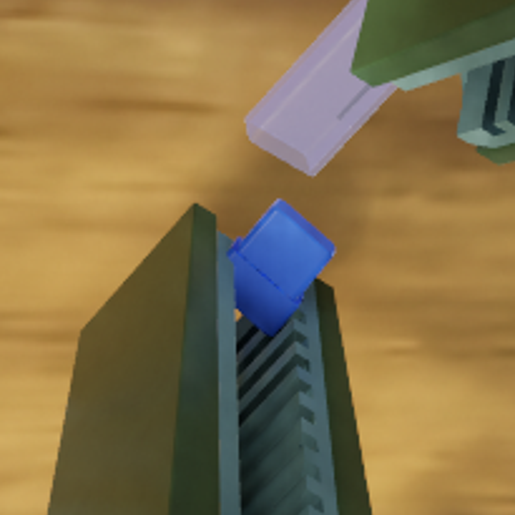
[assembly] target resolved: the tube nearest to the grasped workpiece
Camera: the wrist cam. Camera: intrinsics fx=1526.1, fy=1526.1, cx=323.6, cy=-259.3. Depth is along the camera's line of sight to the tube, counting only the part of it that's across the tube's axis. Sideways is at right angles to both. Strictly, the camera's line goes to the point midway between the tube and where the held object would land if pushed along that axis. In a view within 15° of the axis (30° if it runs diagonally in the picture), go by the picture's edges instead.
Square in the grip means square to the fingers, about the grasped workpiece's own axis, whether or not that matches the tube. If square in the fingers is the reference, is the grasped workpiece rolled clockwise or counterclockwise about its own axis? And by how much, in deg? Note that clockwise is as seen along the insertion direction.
21° counterclockwise
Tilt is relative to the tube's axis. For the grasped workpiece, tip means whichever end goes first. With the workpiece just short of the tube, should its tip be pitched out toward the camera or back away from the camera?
Out toward the camera
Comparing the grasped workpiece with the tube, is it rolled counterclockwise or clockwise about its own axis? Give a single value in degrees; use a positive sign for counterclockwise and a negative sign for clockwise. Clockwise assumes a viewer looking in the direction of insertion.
29
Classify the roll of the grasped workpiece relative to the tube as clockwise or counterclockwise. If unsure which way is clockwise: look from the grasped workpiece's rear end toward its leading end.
counterclockwise
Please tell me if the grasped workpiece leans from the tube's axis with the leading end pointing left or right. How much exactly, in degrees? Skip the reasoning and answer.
3° left
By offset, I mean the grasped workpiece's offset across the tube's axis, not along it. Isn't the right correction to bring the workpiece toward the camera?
No
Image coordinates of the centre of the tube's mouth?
(279, 147)
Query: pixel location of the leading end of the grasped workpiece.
(306, 225)
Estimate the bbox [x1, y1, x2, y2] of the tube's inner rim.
[247, 121, 310, 174]
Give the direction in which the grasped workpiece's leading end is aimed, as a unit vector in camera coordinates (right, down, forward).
[0.62, -0.77, -0.11]
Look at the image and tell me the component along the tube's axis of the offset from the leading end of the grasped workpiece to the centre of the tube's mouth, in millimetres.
3
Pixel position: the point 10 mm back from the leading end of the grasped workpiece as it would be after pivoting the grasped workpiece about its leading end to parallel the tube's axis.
(254, 281)
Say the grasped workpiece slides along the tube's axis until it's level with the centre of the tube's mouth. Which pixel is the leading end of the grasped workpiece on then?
(323, 207)
